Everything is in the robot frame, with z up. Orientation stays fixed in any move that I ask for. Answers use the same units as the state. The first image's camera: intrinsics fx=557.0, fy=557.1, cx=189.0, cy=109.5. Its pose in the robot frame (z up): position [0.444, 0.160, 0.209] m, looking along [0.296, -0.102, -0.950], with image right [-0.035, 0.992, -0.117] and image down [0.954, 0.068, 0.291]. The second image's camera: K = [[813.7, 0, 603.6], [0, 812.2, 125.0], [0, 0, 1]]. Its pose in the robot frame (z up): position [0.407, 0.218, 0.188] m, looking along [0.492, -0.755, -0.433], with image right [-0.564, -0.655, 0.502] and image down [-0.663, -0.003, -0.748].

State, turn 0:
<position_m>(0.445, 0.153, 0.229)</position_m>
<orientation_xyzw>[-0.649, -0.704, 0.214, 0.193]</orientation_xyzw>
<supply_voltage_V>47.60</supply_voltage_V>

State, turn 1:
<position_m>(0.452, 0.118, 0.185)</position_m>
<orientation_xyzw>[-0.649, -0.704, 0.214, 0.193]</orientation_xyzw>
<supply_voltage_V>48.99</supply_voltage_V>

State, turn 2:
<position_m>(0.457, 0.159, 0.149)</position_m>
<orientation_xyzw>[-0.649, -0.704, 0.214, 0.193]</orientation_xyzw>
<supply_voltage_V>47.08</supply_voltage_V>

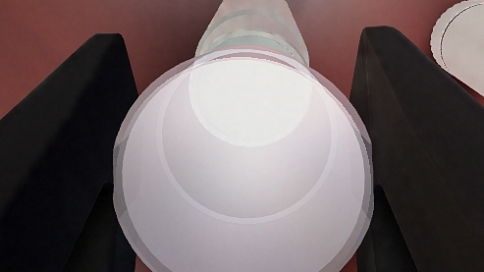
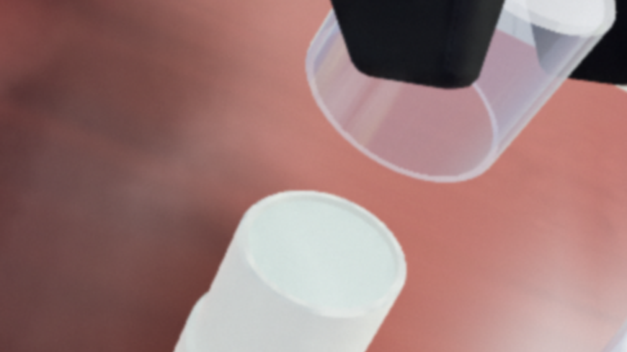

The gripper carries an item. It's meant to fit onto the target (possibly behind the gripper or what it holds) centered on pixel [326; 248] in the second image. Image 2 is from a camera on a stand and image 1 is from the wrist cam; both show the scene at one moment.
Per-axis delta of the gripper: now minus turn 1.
(0.005, 0.041, -0.036)
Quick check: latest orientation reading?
[-0.649, -0.704, 0.214, 0.193]
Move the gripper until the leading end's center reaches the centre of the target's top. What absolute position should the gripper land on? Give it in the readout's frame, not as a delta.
(0.457, 0.159, 0.123)
